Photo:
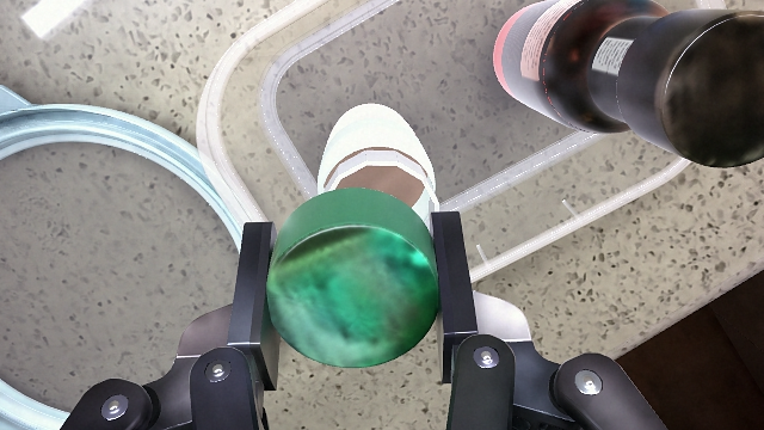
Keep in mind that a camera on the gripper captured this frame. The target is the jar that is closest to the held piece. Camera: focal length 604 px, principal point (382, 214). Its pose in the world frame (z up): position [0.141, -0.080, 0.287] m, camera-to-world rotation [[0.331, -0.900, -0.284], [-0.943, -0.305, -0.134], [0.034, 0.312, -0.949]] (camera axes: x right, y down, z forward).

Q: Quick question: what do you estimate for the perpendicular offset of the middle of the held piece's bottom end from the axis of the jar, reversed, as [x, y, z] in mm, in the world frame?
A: [4.1, -6.5, 0.0]
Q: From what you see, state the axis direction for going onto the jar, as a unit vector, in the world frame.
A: [0.00, 0.00, -1.00]
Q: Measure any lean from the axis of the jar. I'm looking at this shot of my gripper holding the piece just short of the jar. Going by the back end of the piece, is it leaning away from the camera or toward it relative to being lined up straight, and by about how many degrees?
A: Away from the camera, 11°
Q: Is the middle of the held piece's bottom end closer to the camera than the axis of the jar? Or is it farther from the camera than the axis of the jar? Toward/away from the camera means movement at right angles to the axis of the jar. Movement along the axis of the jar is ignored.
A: Farther
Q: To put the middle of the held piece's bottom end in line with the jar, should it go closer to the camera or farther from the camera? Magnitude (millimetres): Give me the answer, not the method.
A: Closer, 1.5 mm
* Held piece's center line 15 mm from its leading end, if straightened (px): (353, 285)
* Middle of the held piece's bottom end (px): (354, 260)
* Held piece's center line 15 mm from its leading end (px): (353, 295)
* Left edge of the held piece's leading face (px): (272, 263)
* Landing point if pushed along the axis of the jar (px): (355, 223)
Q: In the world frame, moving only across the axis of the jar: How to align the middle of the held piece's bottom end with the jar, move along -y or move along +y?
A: -y
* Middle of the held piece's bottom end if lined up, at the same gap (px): (383, 254)
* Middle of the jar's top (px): (380, 218)
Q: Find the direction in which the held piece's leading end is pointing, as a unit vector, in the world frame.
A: [0.18, 0.05, -0.98]
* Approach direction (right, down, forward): [-0.03, -0.31, 0.95]
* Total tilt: 11°
